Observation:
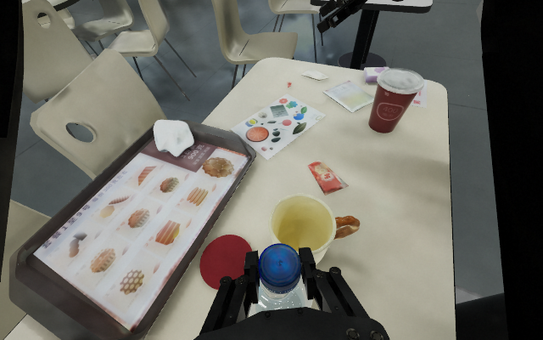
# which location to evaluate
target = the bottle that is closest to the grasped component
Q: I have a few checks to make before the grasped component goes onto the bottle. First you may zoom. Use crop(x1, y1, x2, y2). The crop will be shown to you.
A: crop(230, 220, 330, 320)
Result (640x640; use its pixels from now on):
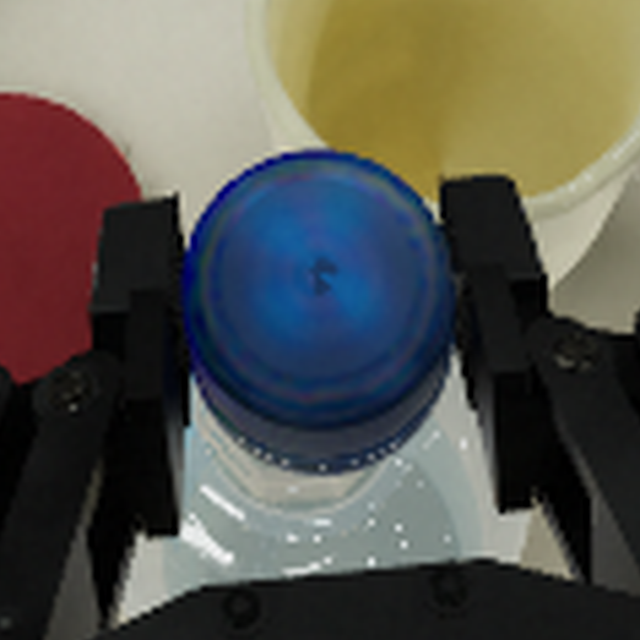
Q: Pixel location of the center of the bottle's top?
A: [293, 366]
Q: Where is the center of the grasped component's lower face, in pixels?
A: [319, 332]
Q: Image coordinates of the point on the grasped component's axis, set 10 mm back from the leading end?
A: [318, 299]
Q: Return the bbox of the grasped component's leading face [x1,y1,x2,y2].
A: [188, 203, 451, 478]
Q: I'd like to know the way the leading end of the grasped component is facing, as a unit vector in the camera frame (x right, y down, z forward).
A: [0.04, 0.70, 0.72]
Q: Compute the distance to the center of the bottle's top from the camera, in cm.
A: 19.4 cm
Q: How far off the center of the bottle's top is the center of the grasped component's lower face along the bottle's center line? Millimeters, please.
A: Can't tell exactly from nearly end-on: probably 0 to 9 mm. A look from the side would settle it.
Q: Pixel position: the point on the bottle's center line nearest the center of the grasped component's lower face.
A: [291, 355]
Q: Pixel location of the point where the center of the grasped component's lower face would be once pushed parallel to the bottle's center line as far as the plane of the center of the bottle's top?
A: [320, 344]
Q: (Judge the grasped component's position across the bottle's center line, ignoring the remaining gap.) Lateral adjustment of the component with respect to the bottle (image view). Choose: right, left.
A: Left
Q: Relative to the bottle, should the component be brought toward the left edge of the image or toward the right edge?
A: It should be brought toward the left edge.
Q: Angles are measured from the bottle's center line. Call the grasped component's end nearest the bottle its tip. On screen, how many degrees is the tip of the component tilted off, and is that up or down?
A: 6°, down
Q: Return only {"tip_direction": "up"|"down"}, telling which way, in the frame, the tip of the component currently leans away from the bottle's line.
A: {"tip_direction": "down"}
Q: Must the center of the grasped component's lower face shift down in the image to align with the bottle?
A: yes
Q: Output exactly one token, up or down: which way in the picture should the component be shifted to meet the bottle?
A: down
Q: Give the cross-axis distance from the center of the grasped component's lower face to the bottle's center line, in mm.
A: 4.2
